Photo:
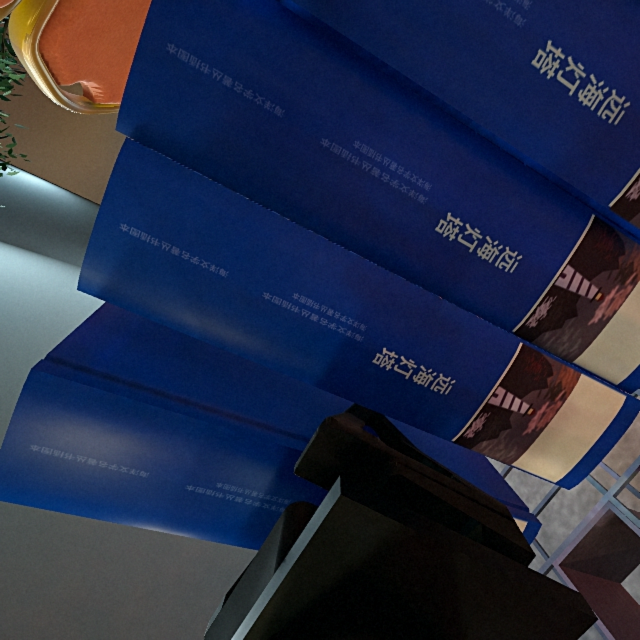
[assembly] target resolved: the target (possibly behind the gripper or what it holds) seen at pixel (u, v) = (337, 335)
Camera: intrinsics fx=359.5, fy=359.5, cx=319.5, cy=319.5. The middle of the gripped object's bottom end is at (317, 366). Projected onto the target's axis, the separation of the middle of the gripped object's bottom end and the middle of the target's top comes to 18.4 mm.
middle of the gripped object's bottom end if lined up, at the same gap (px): (323, 361)

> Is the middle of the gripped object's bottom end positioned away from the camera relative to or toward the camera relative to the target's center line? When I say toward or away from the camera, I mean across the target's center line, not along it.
toward
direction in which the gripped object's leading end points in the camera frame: [0.47, -0.84, -0.25]
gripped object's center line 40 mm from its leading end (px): (285, 421)

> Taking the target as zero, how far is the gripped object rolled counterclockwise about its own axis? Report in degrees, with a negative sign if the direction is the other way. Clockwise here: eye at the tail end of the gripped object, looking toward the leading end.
-6
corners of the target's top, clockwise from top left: (74, 290), (193, 238), (435, 351), (570, 491)

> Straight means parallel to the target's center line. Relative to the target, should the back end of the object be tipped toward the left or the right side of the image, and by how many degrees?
Toward the right side, 2 degrees

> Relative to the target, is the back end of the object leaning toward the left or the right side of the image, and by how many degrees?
Toward the left side, 2 degrees
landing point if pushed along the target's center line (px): (332, 338)
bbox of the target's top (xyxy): [74, 238, 570, 491]
